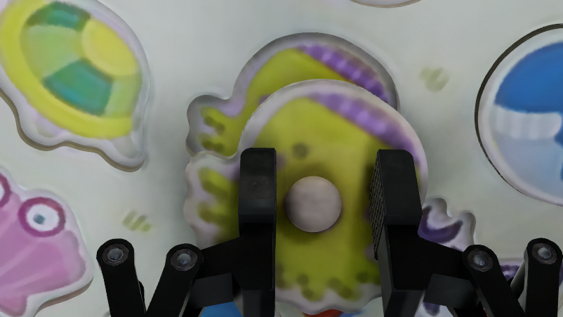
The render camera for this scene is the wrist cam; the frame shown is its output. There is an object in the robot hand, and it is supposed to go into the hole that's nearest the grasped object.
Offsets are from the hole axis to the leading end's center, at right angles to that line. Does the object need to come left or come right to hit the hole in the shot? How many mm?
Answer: Right, 0.8 mm

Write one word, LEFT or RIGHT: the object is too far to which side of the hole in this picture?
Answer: LEFT

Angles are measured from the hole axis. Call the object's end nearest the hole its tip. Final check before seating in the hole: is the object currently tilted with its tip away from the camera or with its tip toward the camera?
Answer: It is tilted with its tip 14° away from the camera.

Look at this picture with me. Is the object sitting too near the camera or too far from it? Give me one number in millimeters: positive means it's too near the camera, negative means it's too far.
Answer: -3.5 mm

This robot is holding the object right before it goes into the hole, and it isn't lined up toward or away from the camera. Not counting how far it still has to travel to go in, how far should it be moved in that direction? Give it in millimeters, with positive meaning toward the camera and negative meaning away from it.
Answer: +3.5 mm
